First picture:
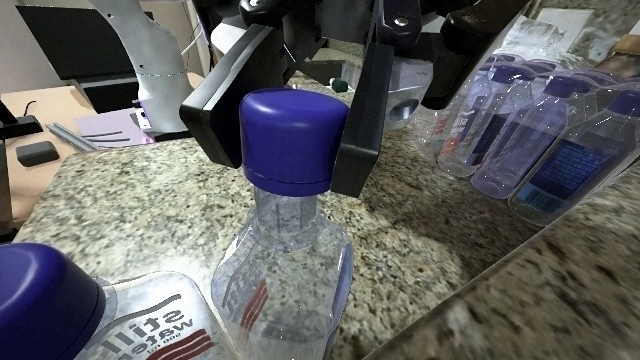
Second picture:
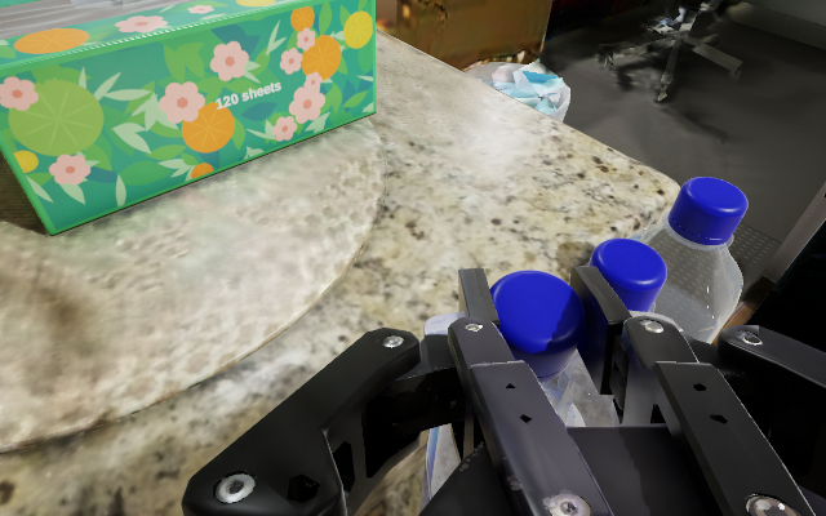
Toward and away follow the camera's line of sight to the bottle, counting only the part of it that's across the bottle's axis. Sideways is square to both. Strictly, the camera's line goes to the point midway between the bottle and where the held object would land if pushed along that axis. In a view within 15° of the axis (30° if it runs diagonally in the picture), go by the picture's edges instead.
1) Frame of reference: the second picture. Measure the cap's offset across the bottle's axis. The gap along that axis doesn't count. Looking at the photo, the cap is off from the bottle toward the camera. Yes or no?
No

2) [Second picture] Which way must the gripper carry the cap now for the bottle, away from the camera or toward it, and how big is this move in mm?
Toward the camera, 3.9 mm.

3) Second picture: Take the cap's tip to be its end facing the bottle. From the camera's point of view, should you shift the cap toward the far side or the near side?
The near side

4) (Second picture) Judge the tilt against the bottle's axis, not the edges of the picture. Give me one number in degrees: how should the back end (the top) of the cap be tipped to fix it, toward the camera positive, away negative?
-7°

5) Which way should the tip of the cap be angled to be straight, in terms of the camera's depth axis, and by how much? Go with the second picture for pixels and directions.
Toward the camera, 7°

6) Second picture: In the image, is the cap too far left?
Yes

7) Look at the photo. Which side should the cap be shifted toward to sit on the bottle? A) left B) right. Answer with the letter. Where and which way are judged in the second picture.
B
